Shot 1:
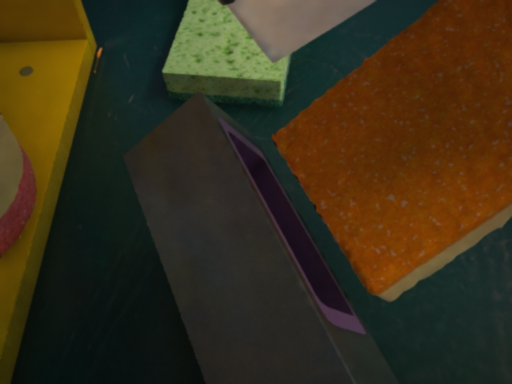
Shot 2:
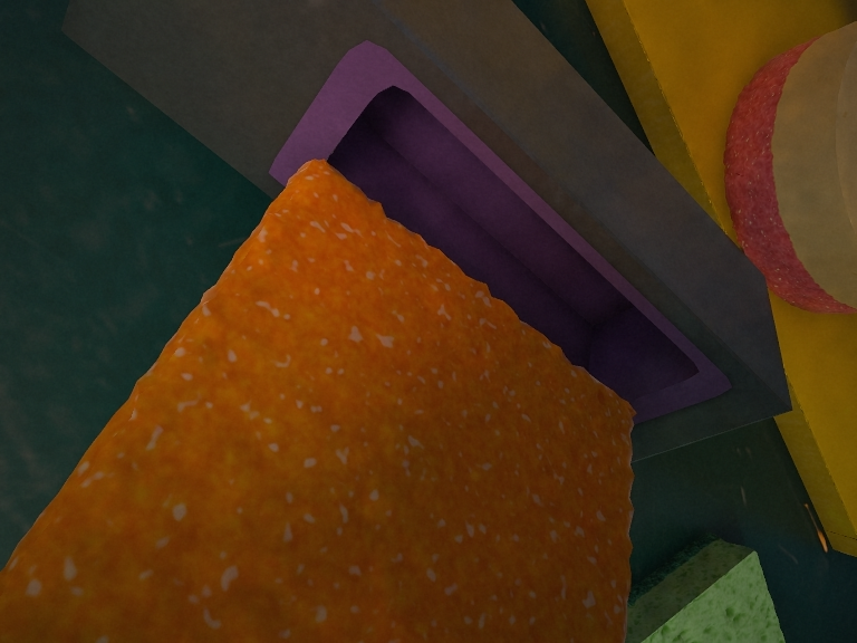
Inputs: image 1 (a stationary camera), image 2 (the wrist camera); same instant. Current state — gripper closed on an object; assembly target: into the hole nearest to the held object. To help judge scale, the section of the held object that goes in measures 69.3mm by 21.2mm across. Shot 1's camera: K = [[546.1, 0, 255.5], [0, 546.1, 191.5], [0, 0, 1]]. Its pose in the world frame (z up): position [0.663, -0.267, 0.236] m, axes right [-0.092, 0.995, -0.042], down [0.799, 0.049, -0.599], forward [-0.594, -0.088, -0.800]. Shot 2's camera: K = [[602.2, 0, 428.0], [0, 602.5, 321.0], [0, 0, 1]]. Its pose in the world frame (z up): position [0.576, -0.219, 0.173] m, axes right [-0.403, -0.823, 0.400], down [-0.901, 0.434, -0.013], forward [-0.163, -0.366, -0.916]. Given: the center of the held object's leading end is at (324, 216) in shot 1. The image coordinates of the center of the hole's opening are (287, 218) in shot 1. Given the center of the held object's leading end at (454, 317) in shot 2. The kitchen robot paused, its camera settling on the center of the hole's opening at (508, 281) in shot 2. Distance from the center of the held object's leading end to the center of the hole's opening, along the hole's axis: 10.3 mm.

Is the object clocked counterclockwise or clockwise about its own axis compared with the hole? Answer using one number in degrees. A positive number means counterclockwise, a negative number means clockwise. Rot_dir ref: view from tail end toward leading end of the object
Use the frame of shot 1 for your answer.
2
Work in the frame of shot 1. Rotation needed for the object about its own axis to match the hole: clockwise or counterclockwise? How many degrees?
clockwise, 2°
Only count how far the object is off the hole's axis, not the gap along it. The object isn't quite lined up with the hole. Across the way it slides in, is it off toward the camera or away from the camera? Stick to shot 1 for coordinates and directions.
away
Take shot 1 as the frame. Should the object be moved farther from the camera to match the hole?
No
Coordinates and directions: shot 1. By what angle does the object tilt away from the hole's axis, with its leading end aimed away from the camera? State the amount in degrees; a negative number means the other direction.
-1
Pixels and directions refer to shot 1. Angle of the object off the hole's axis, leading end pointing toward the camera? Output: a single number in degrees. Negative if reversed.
1
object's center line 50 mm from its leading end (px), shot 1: (449, 124)
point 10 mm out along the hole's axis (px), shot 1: (310, 201)
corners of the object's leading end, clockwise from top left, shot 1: (268, 136), (293, 158), (387, 306), (366, 294)
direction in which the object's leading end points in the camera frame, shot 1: [-0.77, 0.60, 0.23]
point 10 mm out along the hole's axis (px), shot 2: (498, 320)
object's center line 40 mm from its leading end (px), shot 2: (383, 540)
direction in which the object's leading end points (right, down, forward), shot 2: [0.25, -0.69, 0.67]
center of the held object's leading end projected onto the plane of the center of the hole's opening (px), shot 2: (466, 278)
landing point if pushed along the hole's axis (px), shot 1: (300, 234)
